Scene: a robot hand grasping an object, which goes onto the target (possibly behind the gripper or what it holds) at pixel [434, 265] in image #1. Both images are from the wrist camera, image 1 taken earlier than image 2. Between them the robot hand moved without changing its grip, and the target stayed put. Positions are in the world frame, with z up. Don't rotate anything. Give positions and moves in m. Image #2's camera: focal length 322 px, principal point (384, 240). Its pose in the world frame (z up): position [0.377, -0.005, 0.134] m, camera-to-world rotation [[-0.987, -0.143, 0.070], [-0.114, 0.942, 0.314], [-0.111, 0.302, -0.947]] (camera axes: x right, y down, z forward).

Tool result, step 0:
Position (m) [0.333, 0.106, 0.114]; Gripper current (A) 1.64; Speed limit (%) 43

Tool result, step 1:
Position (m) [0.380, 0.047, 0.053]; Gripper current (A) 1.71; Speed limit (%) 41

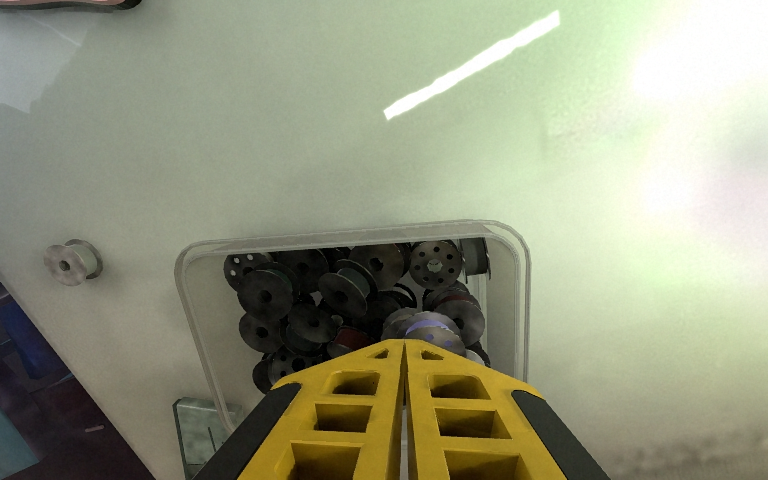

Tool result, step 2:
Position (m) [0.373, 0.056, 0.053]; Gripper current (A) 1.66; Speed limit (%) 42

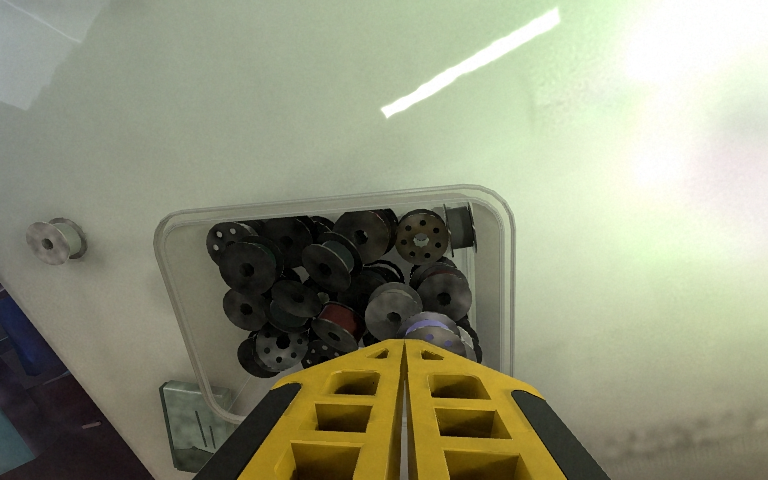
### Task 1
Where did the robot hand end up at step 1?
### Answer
[0.380, 0.047, 0.053]
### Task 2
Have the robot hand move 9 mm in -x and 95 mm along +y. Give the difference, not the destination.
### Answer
[-0.009, 0.095, 0.000]
